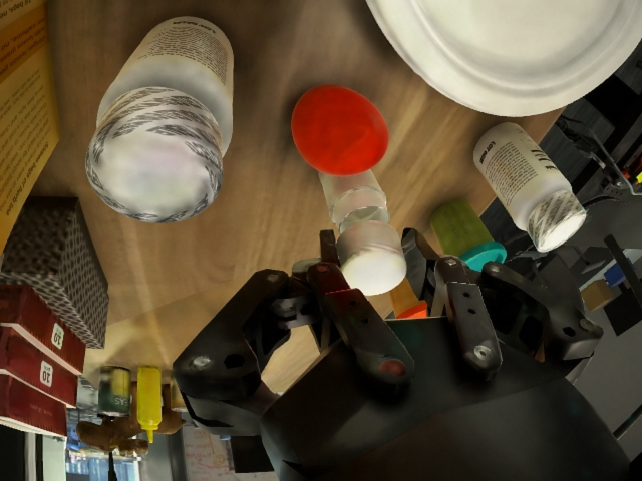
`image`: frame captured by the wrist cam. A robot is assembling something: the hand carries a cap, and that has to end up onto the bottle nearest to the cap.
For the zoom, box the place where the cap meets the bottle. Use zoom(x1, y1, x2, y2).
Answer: zoom(290, 180, 420, 310)
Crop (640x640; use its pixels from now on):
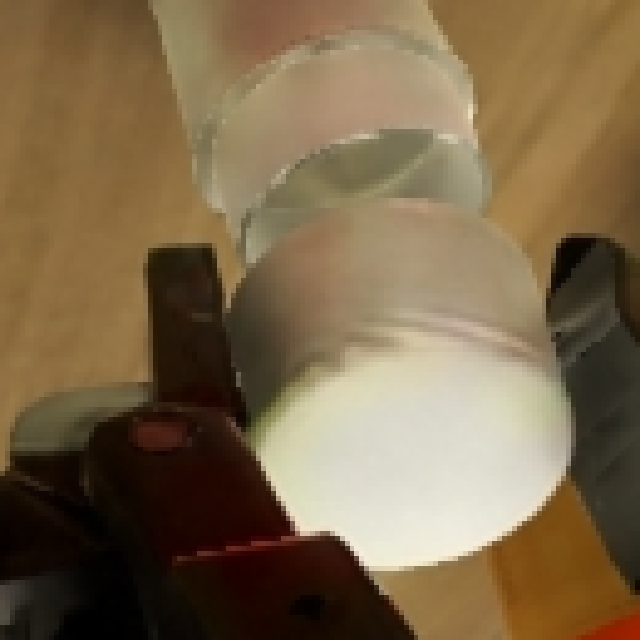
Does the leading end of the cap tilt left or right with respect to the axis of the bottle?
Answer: Right
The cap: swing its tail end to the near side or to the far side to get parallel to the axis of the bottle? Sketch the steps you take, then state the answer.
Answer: Leading end at (382, 323)
20 mm back along its center line: (414, 471)
If it were straight, that would be at (438, 489)
The difference has a component of 20.1 px to the near side
At about 4.76 px/mm, that's 20.1 / 4.76 = 4.2 mm
Its tail end leans asin(4.2 / 20) = 12° that way, so its leading end points to the far side
Final answer: Far side
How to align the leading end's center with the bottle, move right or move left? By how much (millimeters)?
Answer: Right, 2.1 mm
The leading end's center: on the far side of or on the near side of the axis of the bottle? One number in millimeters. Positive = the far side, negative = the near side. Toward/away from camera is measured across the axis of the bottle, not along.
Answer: -3.4
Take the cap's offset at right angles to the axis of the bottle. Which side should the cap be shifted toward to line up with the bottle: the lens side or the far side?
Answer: the far side
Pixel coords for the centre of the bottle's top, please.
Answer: (366, 222)
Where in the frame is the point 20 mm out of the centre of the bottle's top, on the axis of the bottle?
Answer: (419, 370)
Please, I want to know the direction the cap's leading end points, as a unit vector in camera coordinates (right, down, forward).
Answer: [-0.06, -0.68, 0.73]
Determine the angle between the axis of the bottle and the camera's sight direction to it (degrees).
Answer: 54°
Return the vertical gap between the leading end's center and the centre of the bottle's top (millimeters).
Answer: 15.1 mm
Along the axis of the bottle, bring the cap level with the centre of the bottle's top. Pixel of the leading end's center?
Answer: (342, 211)
